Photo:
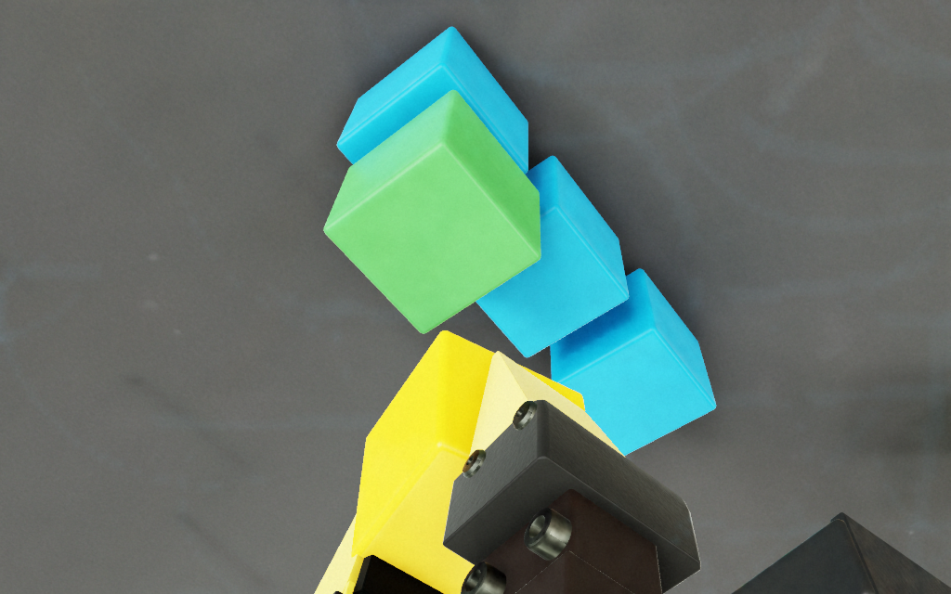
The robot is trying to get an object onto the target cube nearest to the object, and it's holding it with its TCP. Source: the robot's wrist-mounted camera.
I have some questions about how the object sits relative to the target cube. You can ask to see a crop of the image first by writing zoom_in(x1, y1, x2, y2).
zoom_in(150, 90, 610, 550)
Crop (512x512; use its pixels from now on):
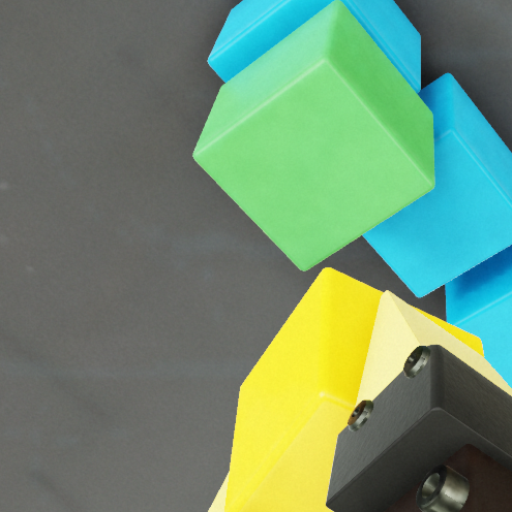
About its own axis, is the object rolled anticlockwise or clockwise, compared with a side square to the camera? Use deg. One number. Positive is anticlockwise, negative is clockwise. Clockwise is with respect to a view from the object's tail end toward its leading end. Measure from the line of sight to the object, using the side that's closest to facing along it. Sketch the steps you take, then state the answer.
Across its leading end, its midline runs from [279, 326] to [434, 395]
Square to the camera, that would run from [269, 363] to [448, 360]
So it's rolled about 31° clockwise
Answer: -31
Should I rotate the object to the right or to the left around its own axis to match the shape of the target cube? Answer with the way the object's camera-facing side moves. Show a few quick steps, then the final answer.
Across its leading end, its midline runs from [279, 326] to [434, 395]
Matched to the target cube, that would run from [302, 306] to [411, 413]
So it's rolled about 22° to the left
Answer: Right
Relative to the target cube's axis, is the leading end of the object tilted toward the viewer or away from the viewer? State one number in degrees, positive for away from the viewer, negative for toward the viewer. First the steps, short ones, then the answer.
Leading end at [359, 362]
10 mm back along its center line: [359, 403]
If it were straight, that would be at [355, 401]
The difference has a component of 1.6 px away from the viewer
At about 4.8 px/mm, that's 1.6 / 4.8 = 0.3 mm
Its tail end leans asin(0.3 / 10) = 2° that way, so its leading end points toward the viewer
Answer: -2
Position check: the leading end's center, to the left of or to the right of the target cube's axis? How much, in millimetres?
13.2 mm left
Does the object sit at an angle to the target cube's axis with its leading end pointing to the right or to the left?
Left
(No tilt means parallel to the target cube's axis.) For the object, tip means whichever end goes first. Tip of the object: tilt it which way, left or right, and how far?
3° to the right
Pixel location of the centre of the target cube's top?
[434, 219]
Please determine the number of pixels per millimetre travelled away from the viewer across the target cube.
4.1
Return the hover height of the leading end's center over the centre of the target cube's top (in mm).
47.7
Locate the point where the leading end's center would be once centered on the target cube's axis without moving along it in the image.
[438, 364]
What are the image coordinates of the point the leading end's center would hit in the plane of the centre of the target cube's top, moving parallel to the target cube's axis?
[370, 217]
